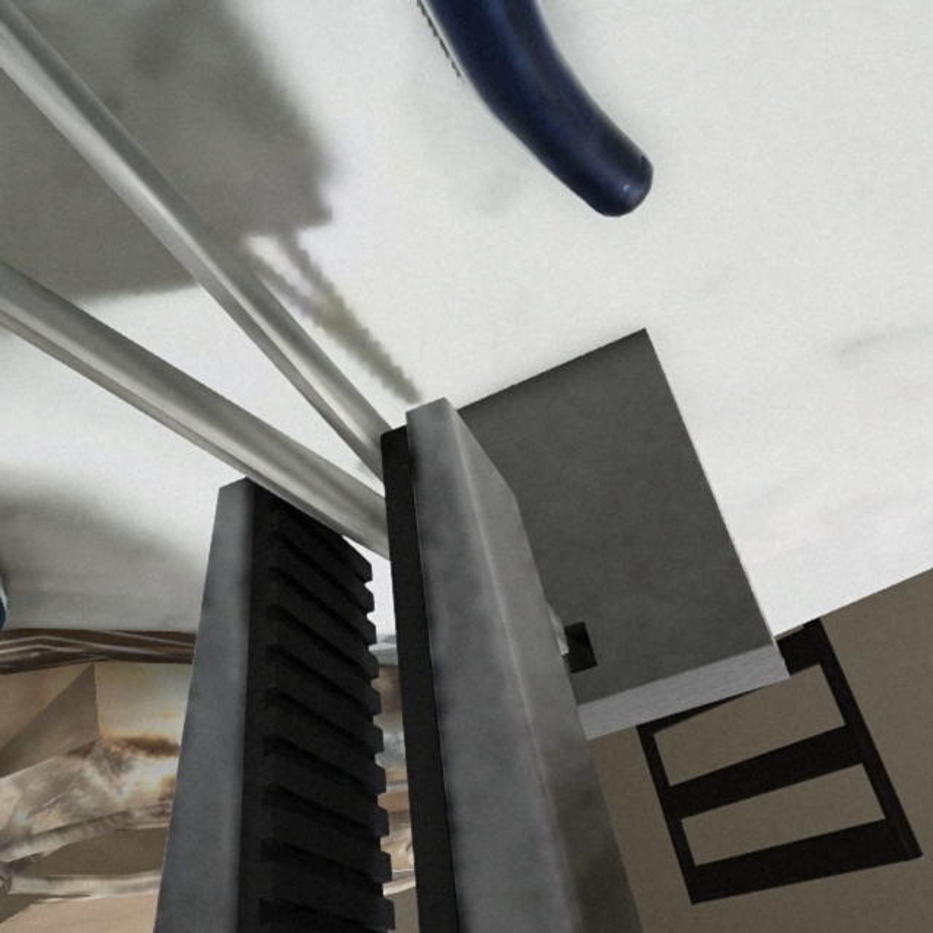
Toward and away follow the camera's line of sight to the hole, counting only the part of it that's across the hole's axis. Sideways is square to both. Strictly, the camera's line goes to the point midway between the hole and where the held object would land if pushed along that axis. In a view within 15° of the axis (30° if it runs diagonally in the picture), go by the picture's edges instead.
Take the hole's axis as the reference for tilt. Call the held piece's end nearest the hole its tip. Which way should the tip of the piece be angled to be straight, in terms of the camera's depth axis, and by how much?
Away from the camera, 3°
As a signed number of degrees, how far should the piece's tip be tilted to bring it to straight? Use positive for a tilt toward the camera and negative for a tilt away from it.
-3°
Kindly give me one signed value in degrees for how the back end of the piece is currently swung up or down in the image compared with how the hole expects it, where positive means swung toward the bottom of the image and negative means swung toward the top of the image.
-3°
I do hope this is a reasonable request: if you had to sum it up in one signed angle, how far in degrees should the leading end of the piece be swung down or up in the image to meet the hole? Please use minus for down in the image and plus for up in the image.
+3°
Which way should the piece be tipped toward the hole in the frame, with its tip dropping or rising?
rising
